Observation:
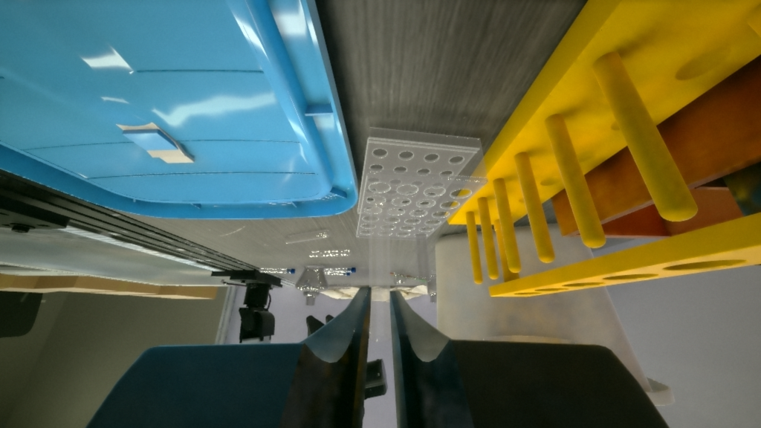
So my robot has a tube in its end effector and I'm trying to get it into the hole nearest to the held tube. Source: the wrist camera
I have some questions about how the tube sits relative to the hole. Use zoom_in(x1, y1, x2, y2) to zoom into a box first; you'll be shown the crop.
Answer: zoom_in(320, 130, 450, 260)
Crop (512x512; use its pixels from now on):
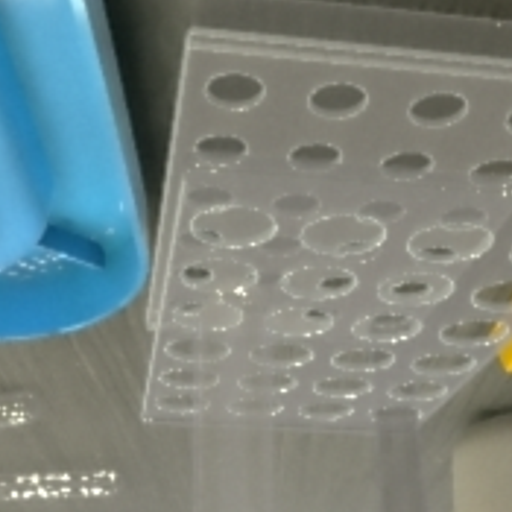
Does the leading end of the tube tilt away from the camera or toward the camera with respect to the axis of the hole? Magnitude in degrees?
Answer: 12° toward
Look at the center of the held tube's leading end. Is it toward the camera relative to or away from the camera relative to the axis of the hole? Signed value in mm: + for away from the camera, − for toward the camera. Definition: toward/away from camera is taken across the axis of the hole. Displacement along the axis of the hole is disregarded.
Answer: -6.5
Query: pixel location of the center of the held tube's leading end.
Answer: (232, 277)
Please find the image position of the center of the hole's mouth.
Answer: (233, 228)
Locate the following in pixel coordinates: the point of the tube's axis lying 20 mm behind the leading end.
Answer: (233, 406)
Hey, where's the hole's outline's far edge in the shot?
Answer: (233, 247)
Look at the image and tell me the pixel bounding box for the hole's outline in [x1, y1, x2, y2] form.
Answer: [192, 208, 275, 247]
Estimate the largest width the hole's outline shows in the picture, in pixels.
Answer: 82
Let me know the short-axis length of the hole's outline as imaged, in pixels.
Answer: 39
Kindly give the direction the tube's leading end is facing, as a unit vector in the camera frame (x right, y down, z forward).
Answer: [-0.01, -0.98, 0.18]
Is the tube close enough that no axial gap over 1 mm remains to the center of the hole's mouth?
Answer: No
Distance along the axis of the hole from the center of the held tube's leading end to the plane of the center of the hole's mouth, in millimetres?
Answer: 12.1 mm
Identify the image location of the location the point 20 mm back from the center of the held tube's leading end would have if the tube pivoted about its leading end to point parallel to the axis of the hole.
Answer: (231, 400)
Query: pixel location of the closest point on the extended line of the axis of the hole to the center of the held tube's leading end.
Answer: (232, 294)
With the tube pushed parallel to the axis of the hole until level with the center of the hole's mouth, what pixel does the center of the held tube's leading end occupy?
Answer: (232, 208)
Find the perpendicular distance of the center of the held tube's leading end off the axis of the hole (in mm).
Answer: 6.5
